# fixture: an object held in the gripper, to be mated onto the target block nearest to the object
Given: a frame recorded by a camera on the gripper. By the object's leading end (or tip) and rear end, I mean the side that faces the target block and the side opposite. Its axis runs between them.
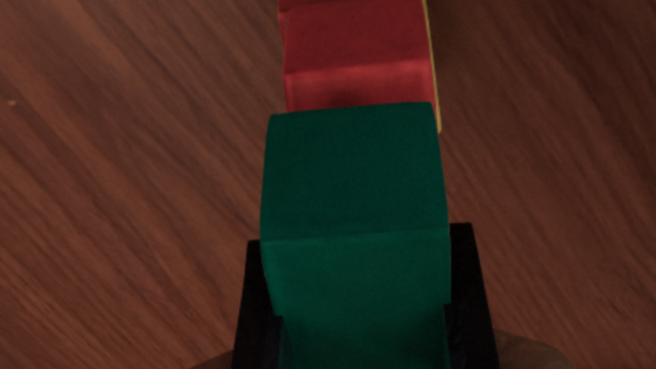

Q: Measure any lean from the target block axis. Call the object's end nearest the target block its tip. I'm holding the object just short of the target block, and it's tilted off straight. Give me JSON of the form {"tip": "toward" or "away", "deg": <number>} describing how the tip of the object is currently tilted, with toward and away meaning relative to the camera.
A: {"tip": "toward", "deg": 8}

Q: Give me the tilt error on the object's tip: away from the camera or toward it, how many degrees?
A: Toward the camera, 8°

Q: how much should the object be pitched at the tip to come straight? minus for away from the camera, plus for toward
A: -8°

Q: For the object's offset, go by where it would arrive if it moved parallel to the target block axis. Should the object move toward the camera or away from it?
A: away

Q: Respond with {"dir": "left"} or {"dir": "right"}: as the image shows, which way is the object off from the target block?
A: {"dir": "left"}

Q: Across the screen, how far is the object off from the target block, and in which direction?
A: 2 mm to the left
